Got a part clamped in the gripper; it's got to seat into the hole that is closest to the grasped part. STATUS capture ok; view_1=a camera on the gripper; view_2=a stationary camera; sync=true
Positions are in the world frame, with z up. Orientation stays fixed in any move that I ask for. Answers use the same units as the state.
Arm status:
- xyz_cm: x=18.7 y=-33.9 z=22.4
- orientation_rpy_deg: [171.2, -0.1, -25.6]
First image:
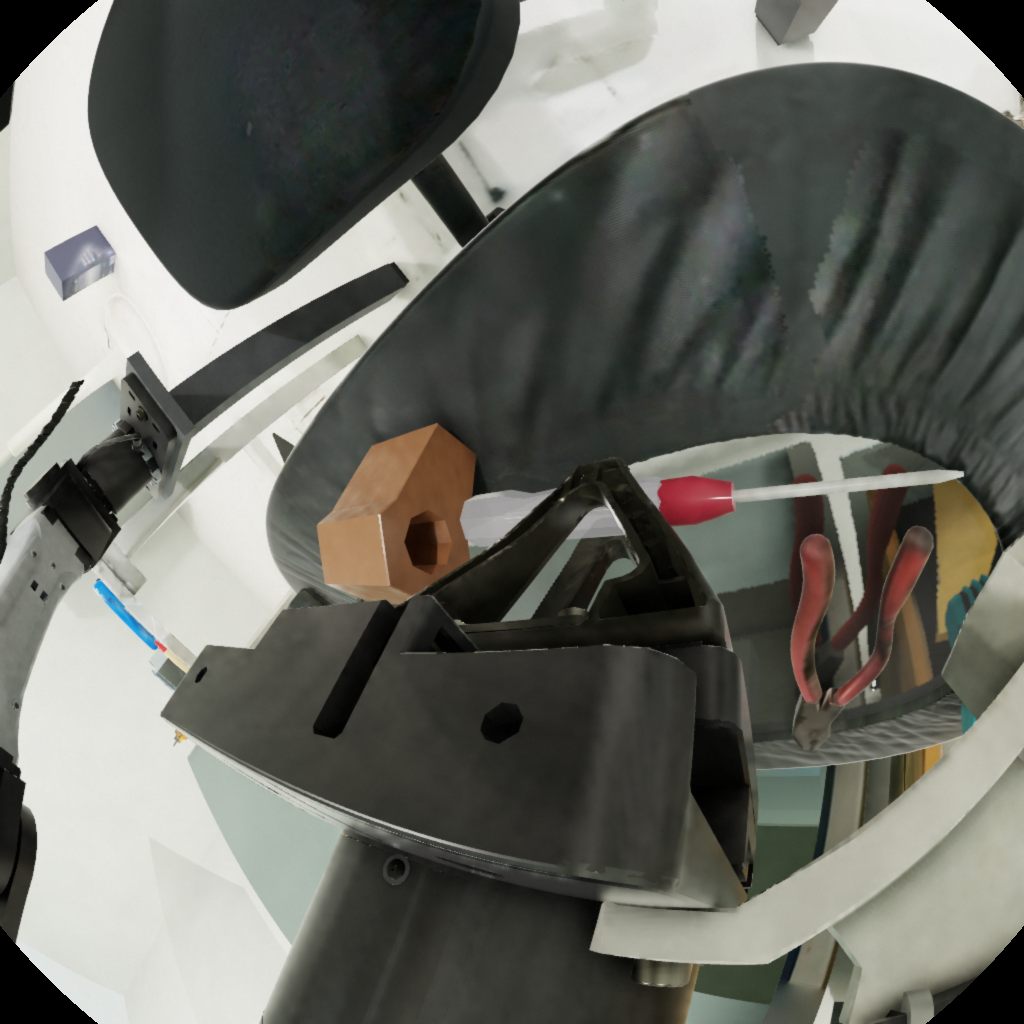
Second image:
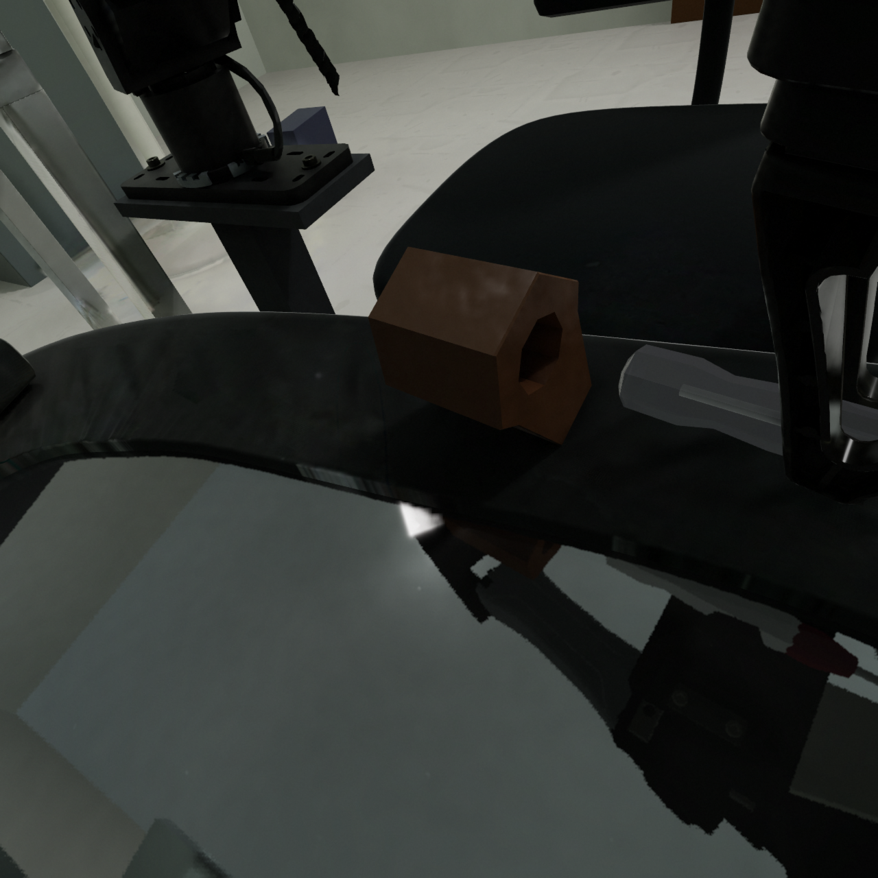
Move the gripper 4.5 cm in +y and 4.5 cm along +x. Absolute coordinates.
x=23.2 y=-29.4 z=22.4
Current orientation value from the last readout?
[171.2, -0.1, -25.6]
